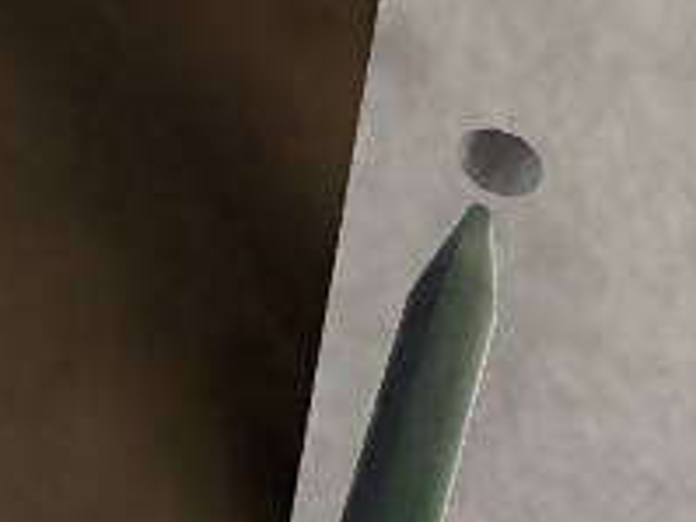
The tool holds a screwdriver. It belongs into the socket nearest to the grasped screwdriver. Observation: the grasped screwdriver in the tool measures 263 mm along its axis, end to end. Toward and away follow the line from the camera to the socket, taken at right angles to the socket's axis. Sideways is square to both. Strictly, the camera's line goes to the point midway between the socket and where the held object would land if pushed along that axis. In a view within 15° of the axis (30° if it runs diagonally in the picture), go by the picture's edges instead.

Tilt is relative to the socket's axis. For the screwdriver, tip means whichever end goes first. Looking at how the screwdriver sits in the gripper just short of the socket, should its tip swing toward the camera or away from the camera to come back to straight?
Its tip should swing 5° toward the camera.
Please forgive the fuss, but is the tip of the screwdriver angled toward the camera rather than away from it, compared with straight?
No
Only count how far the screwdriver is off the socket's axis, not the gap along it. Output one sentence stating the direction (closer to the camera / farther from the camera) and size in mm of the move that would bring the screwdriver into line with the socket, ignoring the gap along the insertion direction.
Move it 2.5 mm farther from the camera.
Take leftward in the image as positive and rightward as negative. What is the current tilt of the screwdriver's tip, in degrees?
6°
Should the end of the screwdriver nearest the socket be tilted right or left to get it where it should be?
right
